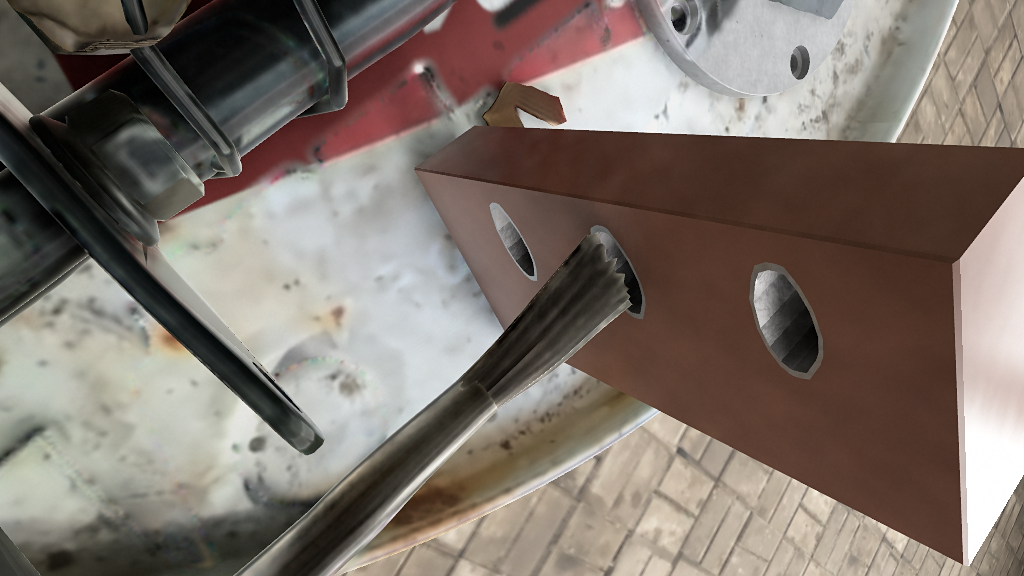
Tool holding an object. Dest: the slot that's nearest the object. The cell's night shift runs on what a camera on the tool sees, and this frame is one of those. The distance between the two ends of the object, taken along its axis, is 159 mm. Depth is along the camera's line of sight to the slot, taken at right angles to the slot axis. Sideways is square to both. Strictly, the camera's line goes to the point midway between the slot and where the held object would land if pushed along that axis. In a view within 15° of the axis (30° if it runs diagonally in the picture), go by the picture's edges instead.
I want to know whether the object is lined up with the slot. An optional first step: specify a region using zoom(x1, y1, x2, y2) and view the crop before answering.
zoom(360, 30, 840, 510)
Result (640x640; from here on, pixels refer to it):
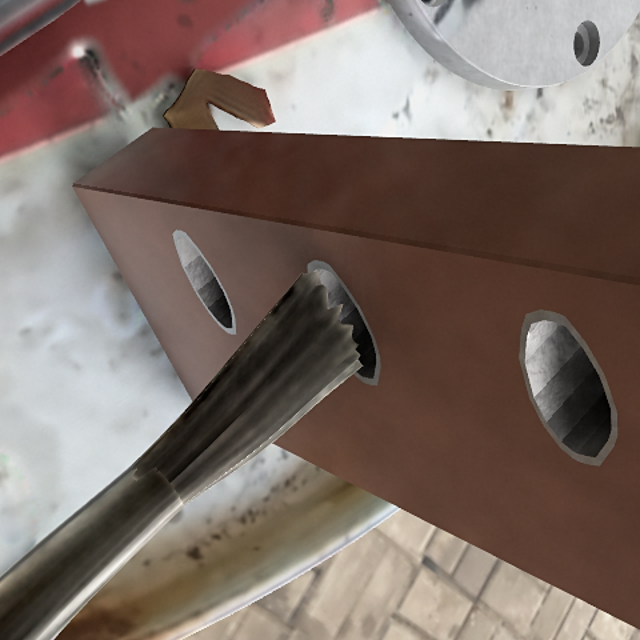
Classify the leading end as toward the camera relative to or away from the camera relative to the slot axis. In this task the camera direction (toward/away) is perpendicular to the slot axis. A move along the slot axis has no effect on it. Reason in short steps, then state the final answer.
Leading end at [337, 316], slot at [345, 325]
Gap along the axis ≈ 1.9 mm
Pushed straight in, it lands at [347, 307]
Its miss has a component of 14.2 px toward the camera
Scale that way ≈ 3.79 px/mm
Offset = 14.2 / 3.79 = 3.7 mm
=> Toward
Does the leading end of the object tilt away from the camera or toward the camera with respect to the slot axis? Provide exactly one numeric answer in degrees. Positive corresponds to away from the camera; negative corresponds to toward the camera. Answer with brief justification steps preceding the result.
If it were straight, the object would be seen about 62° from end-on
It's seen about 61° from end-on
Its tail end leans 62 - 61 = 1° toward the camera, so its leading end points away from the camera
=> 1
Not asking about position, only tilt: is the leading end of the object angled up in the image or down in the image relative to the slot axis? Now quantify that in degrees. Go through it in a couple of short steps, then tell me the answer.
Leading end at [337, 316]
30 mm back along its center line: [161, 472]
If it were straight, that would be at [163, 474]
The difference has a component of 3.0 px up in the image
At about 8.84 px/mm, that's 3.0 / 8.84 = 0.3 mm
Its tail end leans asin(0.3 / 30) = 1° that way, so its leading end points down in the image
=> Down, 1°
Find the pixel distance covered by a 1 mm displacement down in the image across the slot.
7.7
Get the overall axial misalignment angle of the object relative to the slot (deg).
1°
